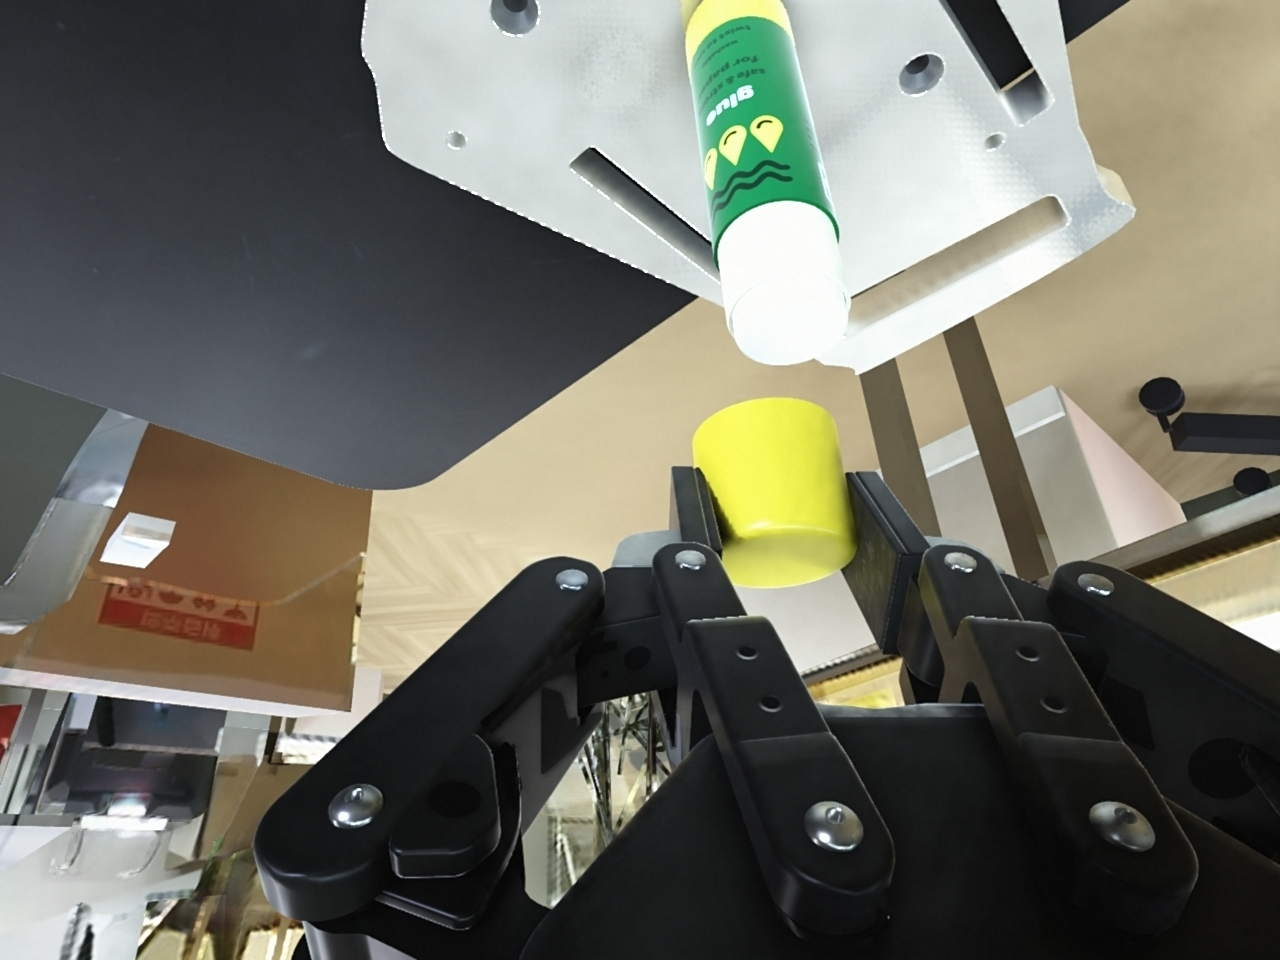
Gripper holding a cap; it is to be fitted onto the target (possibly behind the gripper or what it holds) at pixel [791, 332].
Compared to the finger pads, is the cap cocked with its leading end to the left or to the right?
left
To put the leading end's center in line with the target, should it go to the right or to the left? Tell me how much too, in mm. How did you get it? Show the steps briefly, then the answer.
Leading end at (763, 438), target at (791, 332)
Gap along the axis ≈ 19.6 mm
Pushed straight on, it lands at (752, 366)
Its miss has a component of 43.7 px to the left
Scale that way ≈ 4.53 px/mm
Offset = 43.7 / 4.53 = 9.6 mm
Answer: 9.6 mm right
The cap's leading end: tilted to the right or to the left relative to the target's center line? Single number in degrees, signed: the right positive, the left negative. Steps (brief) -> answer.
Leading end at (763, 438)
20 mm back along its center line: (774, 519)
If it were straight, that would be at (775, 520)
The difference has a component of 0.8 px to the left
At about 4.91 px/mm, that's 0.8 / 4.91 = 0.2 mm
Its back end leans asin(0.2 / 20) = 1° that way, so its leading end points to the right
Answer: 1
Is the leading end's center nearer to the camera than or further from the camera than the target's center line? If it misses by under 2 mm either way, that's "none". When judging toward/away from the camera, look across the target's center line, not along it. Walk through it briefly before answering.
Leading end at (763, 438), target at (791, 332)
Gap along the axis ≈ 19.6 mm
Pushed straight on, it lands at (752, 366)
Its miss has a component of 26.6 px further from the camera
Scale that way ≈ 2.74 px/mm
Offset = 26.6 / 2.74 = 9.7 mm
Answer: further
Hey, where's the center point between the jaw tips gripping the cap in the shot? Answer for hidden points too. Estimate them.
(767, 506)
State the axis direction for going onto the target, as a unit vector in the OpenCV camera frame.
[-0.05, -0.87, 0.49]
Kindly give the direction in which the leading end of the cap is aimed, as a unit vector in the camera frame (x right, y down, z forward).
[-0.04, -0.87, 0.50]
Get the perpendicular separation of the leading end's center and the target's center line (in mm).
13.7
